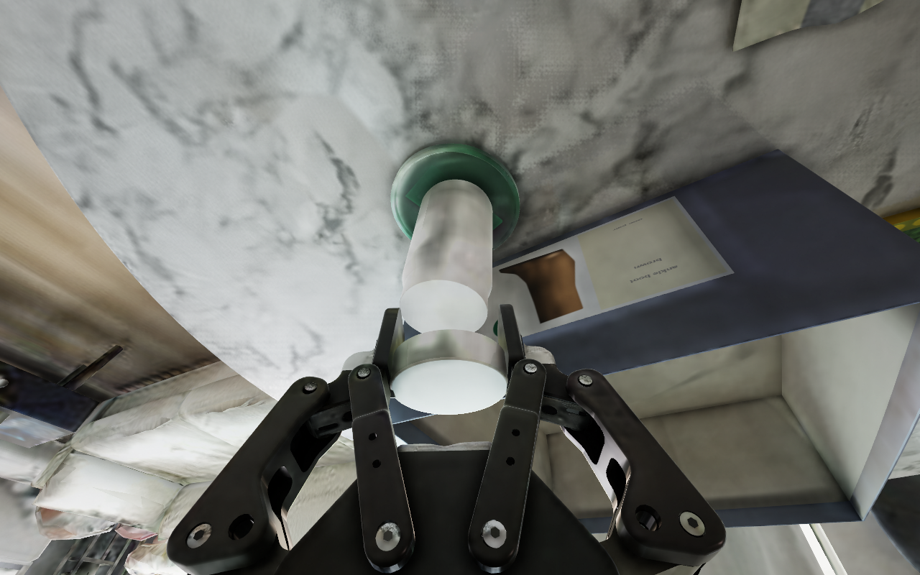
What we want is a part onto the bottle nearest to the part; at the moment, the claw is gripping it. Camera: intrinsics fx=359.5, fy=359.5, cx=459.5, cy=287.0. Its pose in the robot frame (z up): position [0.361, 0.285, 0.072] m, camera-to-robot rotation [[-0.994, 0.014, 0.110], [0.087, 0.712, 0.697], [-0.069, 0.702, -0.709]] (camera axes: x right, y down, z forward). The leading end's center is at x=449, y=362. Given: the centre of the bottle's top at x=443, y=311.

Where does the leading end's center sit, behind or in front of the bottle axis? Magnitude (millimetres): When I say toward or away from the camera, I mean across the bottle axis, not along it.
Behind, 1 mm
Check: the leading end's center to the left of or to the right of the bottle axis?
Right
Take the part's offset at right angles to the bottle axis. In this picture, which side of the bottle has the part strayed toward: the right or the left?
It has strayed toward the right.
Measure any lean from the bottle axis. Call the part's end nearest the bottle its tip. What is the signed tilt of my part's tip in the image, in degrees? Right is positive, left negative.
-6°
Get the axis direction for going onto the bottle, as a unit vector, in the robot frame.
[0.00, 0.00, -1.00]
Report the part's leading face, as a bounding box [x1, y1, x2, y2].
[392, 328, 505, 389]
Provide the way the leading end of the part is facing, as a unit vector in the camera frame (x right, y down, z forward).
[-0.02, -0.73, 0.68]
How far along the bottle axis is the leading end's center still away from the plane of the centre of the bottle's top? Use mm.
28 mm
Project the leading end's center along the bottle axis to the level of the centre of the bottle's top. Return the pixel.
x=454, y=314
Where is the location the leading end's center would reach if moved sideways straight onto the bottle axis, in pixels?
x=436, y=359
